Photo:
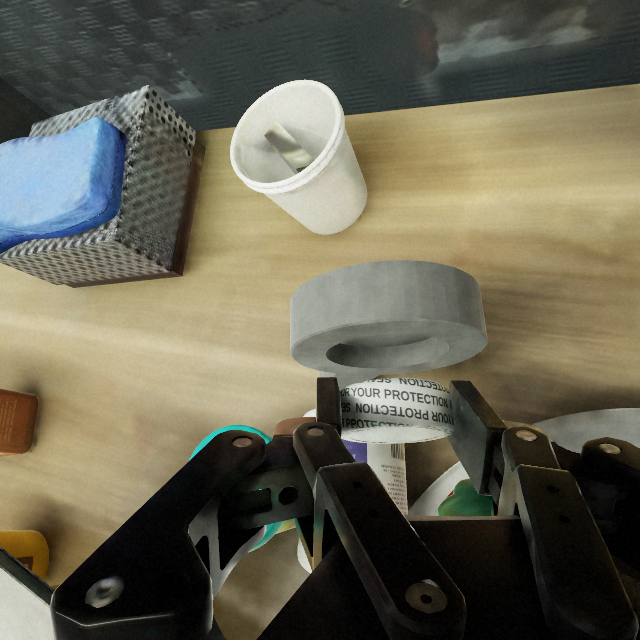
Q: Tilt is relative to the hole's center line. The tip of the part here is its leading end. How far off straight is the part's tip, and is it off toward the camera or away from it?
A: 3°, away from the camera
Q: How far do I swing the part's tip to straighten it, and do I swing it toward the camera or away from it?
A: 3°, toward the camera
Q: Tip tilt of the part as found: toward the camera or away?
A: As found, the tip is tilted 3° away from the camera.
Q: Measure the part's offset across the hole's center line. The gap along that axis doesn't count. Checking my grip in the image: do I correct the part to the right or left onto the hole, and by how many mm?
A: Left, 0.9 mm
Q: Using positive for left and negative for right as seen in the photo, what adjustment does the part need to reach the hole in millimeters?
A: +0.9 mm
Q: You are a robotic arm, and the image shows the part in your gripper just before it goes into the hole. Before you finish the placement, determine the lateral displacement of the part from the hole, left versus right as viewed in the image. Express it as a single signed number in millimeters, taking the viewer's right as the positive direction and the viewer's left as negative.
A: +0.9 mm
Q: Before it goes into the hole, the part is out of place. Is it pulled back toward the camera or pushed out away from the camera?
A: Pulled back
